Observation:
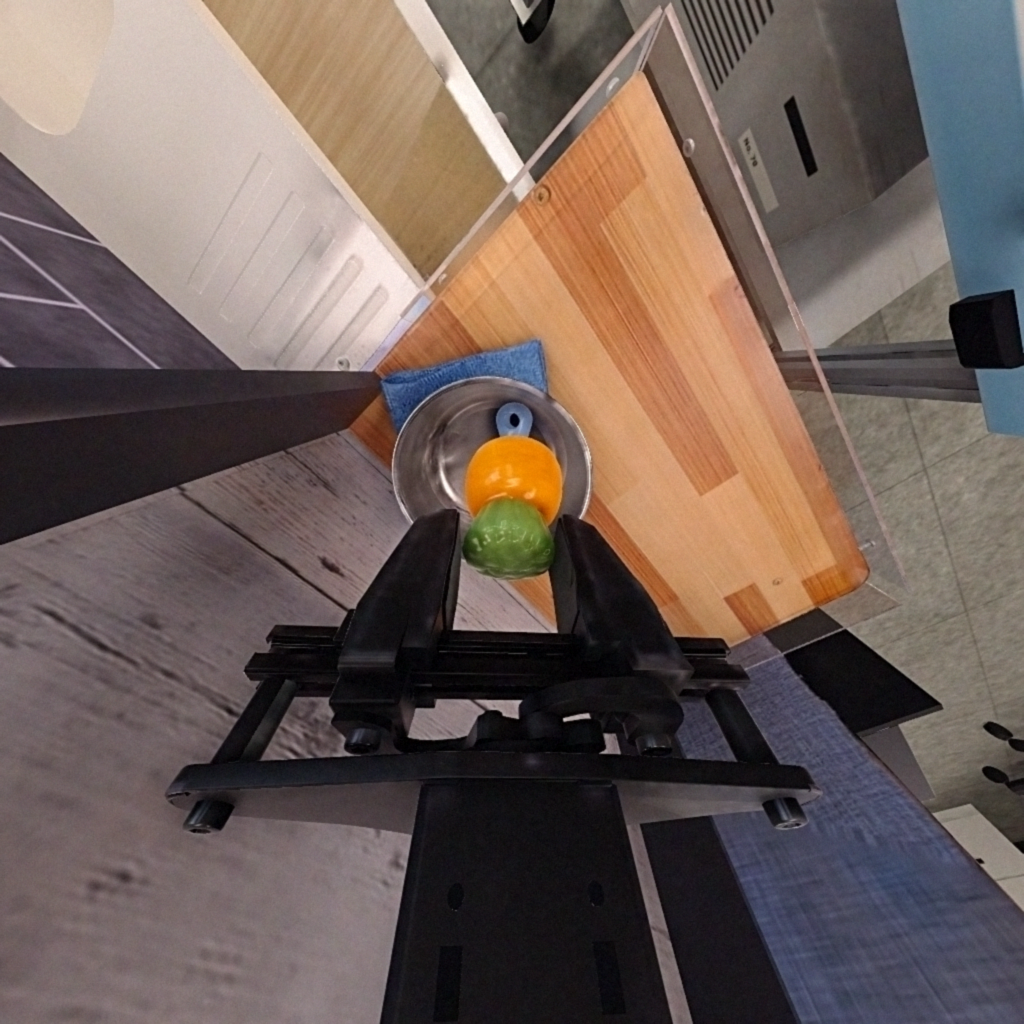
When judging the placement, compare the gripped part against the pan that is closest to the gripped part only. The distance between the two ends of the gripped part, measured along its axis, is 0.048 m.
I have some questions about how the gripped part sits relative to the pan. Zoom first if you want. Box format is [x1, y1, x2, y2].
[170, 100, 760, 690]
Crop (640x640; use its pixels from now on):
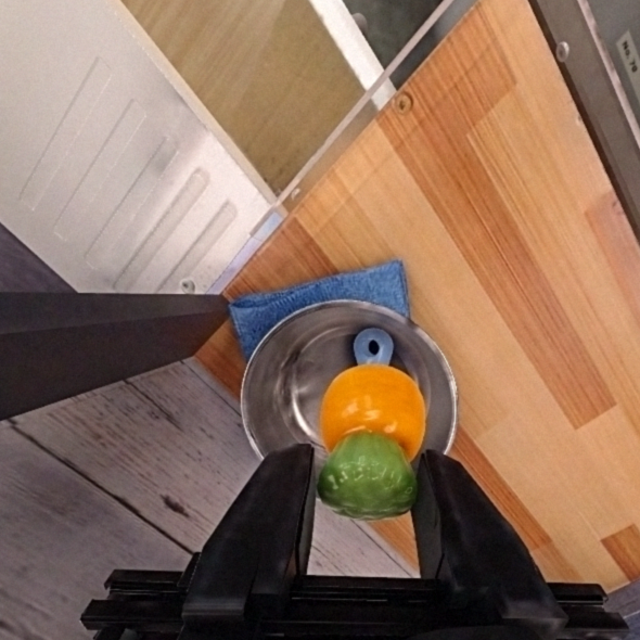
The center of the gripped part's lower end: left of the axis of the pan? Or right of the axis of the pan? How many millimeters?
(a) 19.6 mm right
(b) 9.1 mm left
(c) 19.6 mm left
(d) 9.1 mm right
d
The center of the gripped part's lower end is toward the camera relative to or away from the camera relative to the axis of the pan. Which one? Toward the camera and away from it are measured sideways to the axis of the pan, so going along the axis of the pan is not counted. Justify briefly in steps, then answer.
Leading end at (373, 399), pan at (351, 418)
Gap along the axis ≈ 39.4 mm
Pushed straight in, it lands at (374, 376)
Its miss has a component of 44.4 px toward the camera
Scale that way ≈ 1.87 px/mm
Offset = 44.4 / 1.87 = 23.7 mm
So: Toward
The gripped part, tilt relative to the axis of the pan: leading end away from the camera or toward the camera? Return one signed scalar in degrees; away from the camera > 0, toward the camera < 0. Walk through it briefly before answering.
If it were straight, the gripped part would be seen about 17° from end-on
It's seen about 42° from end-on
Its tail end leans 42 - 17 = 25° away from the camera, so its leading end points toward the camera
So: -25
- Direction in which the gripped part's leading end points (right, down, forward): [0.03, -0.76, 0.65]
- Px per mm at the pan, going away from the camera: 1.8
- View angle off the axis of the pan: 21°
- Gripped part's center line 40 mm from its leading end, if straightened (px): (372, 441)
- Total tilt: 25°
